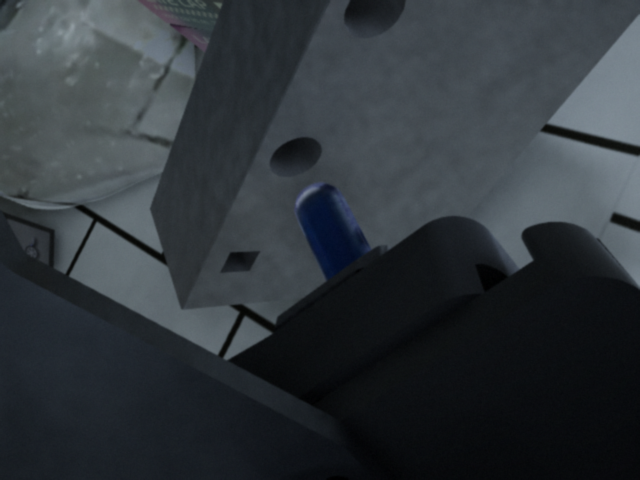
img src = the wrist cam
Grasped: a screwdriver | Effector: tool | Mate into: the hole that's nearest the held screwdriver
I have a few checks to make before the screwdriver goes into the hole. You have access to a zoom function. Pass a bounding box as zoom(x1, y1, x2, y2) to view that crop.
zoom(200, 90, 390, 280)
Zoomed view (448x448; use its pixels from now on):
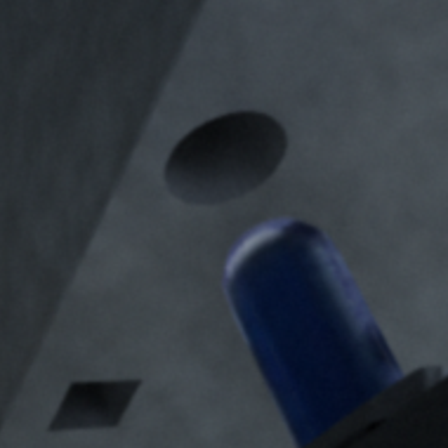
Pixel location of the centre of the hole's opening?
(226, 159)
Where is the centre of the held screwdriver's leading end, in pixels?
(266, 242)
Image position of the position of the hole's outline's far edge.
(243, 195)
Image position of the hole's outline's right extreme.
(285, 130)
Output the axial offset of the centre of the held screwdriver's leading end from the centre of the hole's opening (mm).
12 mm
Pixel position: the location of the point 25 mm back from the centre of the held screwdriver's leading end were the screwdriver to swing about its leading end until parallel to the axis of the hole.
(346, 405)
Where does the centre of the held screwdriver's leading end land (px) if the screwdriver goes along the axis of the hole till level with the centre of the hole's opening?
(230, 169)
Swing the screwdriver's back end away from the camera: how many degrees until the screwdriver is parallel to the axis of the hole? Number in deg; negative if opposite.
+1
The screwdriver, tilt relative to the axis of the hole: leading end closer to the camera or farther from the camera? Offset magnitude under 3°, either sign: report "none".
none
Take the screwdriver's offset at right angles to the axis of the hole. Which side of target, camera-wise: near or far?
Far.
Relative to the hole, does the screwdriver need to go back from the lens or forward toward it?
Forward toward the lens, 2 mm.
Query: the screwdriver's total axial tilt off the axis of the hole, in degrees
1°
